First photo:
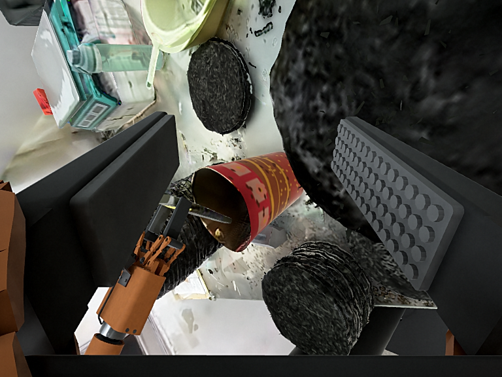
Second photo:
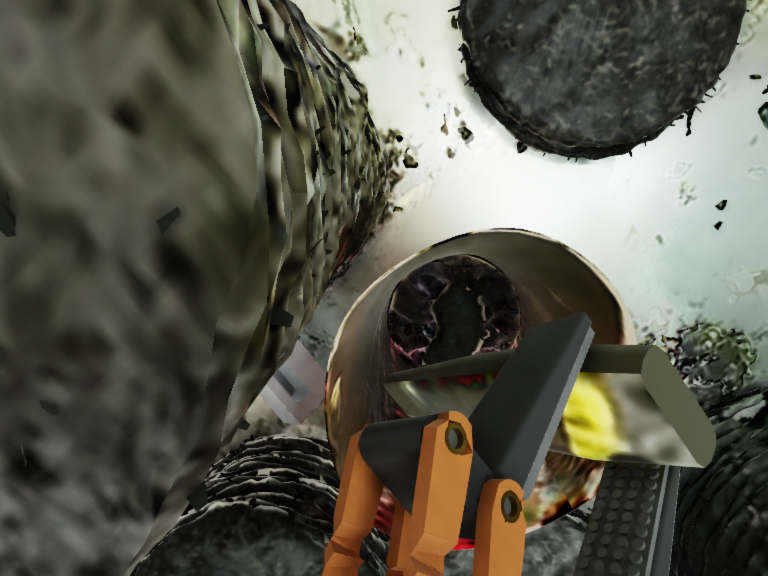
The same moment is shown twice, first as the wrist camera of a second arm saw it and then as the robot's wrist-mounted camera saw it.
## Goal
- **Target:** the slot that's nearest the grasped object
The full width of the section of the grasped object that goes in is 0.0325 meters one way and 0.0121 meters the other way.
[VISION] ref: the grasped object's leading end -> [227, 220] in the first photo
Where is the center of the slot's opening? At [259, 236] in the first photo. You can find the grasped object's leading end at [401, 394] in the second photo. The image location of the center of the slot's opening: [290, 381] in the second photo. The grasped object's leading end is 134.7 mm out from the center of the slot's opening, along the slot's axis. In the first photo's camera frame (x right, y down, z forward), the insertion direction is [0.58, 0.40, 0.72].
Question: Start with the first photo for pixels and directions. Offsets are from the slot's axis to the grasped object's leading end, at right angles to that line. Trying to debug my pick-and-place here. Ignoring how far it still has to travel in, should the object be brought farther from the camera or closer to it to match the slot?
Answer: Farther

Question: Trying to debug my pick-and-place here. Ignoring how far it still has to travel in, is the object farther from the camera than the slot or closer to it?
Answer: Closer

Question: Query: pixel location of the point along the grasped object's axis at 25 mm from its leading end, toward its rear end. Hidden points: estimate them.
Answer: [218, 217]

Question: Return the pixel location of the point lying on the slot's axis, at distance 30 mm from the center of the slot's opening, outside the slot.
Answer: [252, 233]

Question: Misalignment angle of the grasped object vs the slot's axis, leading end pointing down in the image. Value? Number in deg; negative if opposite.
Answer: -5

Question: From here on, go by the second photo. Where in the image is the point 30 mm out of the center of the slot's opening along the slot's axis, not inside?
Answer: [307, 380]

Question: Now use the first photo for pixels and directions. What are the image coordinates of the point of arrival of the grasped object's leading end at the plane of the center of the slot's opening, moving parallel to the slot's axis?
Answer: [263, 238]

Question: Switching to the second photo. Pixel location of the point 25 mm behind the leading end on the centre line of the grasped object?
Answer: [427, 396]

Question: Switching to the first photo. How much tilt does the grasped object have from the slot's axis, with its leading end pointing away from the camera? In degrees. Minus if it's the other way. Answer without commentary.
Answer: -2

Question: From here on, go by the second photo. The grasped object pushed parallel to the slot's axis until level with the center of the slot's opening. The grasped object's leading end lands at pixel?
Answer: [298, 394]
